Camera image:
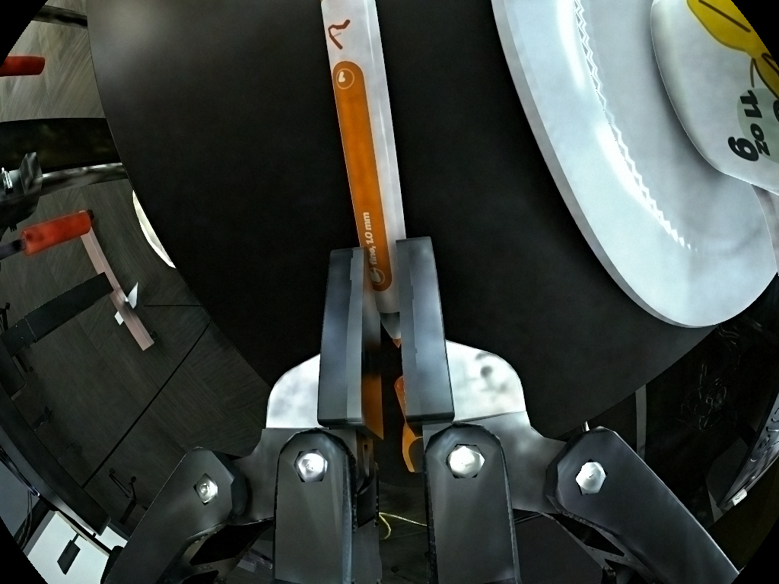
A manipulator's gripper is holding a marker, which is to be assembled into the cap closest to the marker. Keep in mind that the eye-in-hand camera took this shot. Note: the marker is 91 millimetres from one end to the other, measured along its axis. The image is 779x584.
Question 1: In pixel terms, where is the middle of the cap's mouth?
(409,382)
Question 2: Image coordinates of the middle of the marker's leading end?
(398,348)
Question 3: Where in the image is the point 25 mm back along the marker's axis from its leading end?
(387,269)
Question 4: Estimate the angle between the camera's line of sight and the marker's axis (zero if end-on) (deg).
48°
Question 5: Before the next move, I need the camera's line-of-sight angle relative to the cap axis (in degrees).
52°
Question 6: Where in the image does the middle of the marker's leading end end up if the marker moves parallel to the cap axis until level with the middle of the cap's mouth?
(410,390)
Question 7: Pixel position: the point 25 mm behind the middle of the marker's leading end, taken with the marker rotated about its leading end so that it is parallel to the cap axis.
(375,264)
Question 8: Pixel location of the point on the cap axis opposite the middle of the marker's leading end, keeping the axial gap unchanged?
(398,340)
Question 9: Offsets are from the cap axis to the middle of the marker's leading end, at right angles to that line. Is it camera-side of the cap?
Yes.
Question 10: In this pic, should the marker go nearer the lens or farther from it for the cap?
Farther
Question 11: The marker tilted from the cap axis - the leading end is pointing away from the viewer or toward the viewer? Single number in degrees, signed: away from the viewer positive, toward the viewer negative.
11
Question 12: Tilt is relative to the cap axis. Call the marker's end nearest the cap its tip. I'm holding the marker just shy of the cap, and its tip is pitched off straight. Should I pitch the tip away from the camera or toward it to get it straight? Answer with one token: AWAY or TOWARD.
TOWARD
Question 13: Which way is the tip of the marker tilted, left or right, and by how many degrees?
Left, 5 degrees
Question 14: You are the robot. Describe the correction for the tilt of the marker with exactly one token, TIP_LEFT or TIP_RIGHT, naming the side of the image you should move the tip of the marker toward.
TIP_RIGHT
